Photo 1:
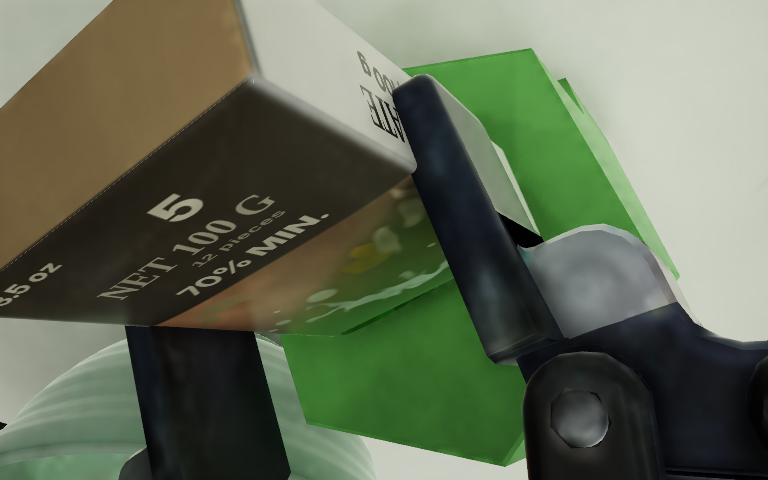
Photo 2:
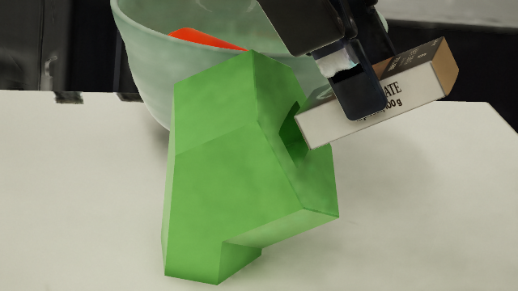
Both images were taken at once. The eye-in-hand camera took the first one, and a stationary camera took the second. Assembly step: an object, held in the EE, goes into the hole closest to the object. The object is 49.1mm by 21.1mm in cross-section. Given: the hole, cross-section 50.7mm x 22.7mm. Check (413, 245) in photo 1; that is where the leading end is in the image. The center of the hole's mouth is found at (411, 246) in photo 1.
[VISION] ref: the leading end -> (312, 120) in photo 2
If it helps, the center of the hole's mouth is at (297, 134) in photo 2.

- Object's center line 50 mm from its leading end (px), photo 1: (233, 187)
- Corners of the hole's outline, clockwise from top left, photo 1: (313, 255), (485, 144), (531, 234), (343, 340)
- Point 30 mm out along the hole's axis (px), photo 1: (332, 223)
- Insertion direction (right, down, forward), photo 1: [0.52, 0.15, 0.84]
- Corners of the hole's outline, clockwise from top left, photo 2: (296, 99), (315, 136), (298, 171), (277, 131)
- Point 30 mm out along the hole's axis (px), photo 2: (349, 112)
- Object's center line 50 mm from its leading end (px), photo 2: (401, 83)
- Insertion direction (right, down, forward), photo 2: [-0.87, 0.37, 0.33]
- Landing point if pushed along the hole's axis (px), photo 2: (290, 129)
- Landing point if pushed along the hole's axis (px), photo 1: (440, 253)

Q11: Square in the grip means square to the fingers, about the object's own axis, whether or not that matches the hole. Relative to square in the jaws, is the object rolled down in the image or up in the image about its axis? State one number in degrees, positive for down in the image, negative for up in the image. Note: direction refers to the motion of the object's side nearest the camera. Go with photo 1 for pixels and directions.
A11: 2

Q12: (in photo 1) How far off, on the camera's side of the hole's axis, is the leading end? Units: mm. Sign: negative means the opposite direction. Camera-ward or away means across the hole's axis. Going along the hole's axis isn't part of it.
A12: 7.6

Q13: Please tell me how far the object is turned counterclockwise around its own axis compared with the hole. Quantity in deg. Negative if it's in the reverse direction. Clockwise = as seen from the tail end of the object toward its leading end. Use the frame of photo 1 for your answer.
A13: -3

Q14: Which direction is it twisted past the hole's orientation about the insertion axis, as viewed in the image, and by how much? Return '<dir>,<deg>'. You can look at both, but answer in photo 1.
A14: clockwise,3

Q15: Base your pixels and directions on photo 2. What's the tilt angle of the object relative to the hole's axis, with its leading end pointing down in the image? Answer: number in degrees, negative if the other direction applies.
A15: -1

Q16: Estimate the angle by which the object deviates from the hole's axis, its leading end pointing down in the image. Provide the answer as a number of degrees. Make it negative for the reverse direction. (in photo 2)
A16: -1
